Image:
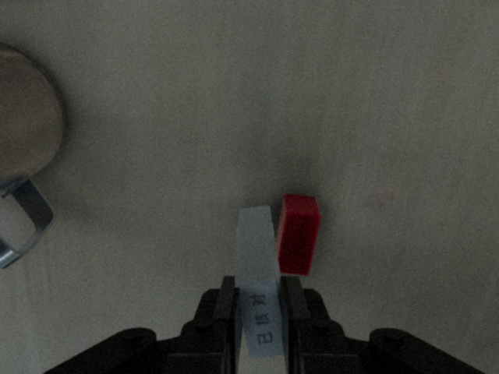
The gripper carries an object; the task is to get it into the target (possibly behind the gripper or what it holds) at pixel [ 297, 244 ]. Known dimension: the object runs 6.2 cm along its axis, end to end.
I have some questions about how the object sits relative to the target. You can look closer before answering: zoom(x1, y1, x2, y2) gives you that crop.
zoom(140, 140, 360, 360)
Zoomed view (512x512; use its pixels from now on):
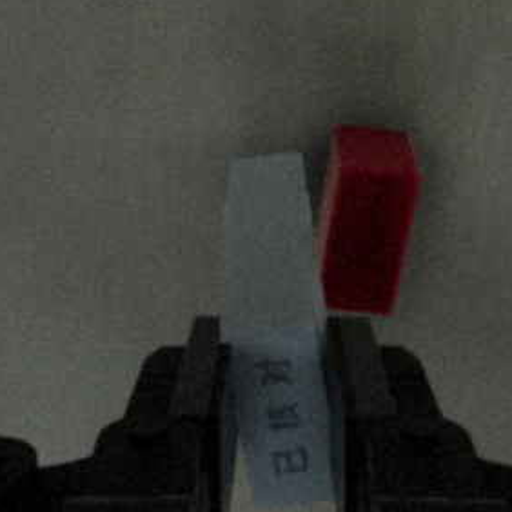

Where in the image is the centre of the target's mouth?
(366, 243)

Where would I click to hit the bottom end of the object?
(277, 228)

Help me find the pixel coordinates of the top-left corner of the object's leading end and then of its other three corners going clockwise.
(229, 161), (300, 150), (322, 291), (255, 300)

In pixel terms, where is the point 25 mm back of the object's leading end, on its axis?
(279, 291)

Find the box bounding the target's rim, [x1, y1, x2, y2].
[319, 169, 417, 313]

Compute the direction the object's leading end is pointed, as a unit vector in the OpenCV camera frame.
[0.01, -0.37, 0.93]

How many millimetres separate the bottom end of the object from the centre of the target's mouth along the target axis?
3 mm

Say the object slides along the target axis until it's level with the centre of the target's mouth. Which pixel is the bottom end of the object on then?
(277, 220)

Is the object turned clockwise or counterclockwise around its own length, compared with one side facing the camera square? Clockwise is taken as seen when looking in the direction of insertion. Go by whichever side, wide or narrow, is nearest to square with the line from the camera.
counterclockwise

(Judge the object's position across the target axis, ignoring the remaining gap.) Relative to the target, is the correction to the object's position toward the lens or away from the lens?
Away from the lens

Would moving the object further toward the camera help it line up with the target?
No

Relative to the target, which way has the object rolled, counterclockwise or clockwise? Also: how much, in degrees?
16° counterclockwise

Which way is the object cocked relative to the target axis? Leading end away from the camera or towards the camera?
away

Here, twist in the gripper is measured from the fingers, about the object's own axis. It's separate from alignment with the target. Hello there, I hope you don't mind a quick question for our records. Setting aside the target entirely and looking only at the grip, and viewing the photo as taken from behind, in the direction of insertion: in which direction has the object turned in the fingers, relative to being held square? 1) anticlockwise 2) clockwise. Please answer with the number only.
1
